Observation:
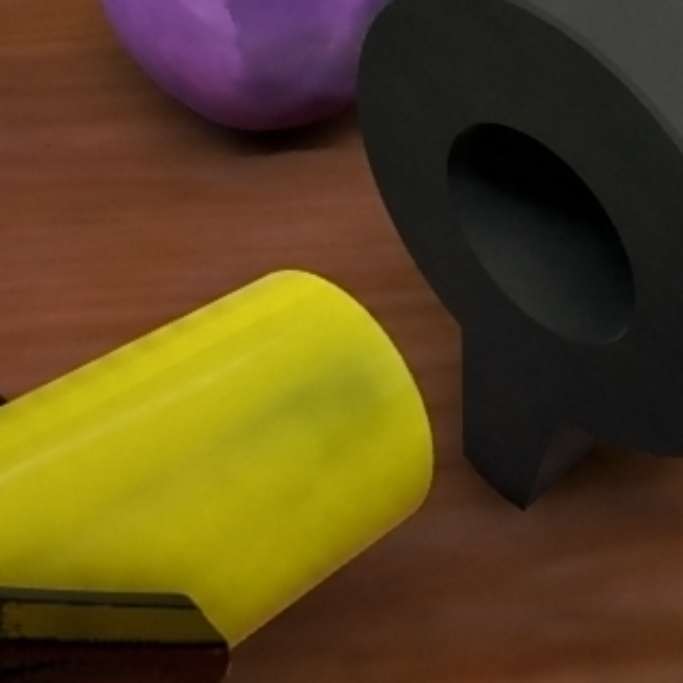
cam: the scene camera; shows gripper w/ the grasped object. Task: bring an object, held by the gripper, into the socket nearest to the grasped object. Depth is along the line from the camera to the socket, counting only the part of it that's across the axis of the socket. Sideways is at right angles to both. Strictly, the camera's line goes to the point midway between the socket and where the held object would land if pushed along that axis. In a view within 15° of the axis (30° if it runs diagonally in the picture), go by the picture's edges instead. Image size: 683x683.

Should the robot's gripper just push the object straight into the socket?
No. Swing the object's tail end 5.6 degrees down in the image and 11.6 degrees away from the camera, pivoting on its leading end. Shift the object 0.6 mm up in the image and 1.9 mm toward the camera. Then guide it straight in.
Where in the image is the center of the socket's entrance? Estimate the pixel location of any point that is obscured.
(536, 237)
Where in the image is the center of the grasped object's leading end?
(336, 396)
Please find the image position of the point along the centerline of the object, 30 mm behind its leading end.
(77, 553)
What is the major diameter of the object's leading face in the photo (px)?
277 px
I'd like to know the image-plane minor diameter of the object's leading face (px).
145 px
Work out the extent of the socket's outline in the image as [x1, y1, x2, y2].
[447, 122, 635, 344]
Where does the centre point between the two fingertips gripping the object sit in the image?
(28, 603)
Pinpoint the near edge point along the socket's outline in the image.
(593, 193)
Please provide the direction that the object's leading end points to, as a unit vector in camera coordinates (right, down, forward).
[0.61, -0.34, 0.72]
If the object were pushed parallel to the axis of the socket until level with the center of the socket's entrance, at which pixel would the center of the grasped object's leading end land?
(533, 245)
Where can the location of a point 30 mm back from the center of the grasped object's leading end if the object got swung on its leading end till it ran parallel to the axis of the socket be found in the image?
(83, 589)
